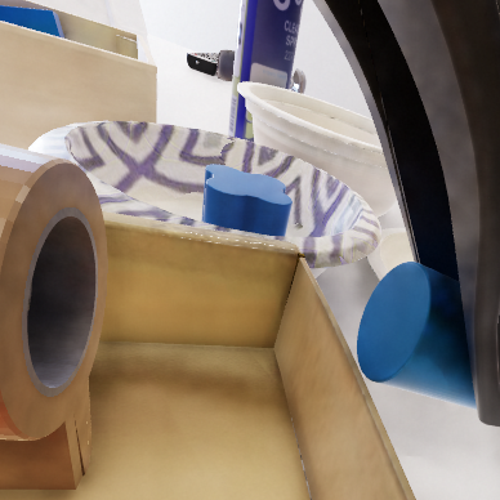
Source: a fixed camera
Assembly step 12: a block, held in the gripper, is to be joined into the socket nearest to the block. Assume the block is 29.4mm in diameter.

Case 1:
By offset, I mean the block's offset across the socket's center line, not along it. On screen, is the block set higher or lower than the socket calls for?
higher
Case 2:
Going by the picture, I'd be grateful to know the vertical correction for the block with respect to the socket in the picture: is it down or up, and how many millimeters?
Down, 6.1 mm
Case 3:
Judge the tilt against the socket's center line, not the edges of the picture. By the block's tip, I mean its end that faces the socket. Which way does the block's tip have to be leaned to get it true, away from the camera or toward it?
Away
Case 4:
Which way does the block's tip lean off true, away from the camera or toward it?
Toward
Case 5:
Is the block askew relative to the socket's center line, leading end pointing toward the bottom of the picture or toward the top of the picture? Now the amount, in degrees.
9° up
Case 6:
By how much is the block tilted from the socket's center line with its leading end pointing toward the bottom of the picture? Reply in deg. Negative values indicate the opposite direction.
-9
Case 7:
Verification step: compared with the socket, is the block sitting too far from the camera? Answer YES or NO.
YES
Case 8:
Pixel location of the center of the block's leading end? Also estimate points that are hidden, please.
(388, 320)
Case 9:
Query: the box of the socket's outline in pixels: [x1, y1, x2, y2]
[27, 216, 95, 387]
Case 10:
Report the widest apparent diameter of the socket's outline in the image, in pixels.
172
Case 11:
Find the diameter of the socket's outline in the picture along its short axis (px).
65
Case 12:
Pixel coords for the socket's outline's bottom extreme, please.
(59, 386)
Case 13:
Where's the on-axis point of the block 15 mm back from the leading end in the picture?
(437, 338)
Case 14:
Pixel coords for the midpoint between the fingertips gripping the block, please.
(472, 383)
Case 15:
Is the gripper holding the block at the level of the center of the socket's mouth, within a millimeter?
no
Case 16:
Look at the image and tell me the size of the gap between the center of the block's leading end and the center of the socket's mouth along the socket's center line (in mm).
63.0
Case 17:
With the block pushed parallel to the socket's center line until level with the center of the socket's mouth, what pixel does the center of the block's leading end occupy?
(75, 270)
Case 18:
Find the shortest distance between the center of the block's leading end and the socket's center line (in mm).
6.3
